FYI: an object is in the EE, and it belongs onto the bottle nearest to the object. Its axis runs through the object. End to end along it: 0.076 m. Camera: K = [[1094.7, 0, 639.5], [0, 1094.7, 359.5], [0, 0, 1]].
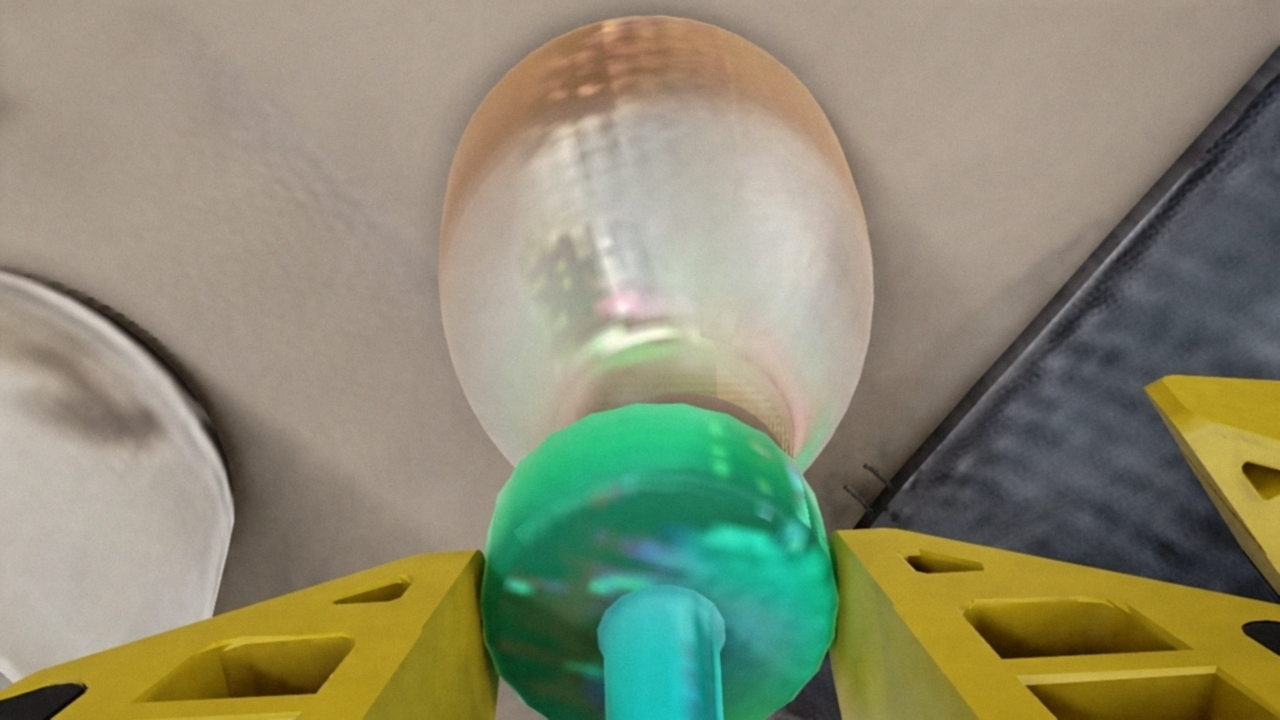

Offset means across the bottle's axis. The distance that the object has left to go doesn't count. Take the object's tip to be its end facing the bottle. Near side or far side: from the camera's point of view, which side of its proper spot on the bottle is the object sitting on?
Near side
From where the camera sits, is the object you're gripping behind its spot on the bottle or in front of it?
In front
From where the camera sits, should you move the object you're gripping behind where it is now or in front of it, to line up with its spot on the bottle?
Behind
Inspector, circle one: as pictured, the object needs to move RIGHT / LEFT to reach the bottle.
Right
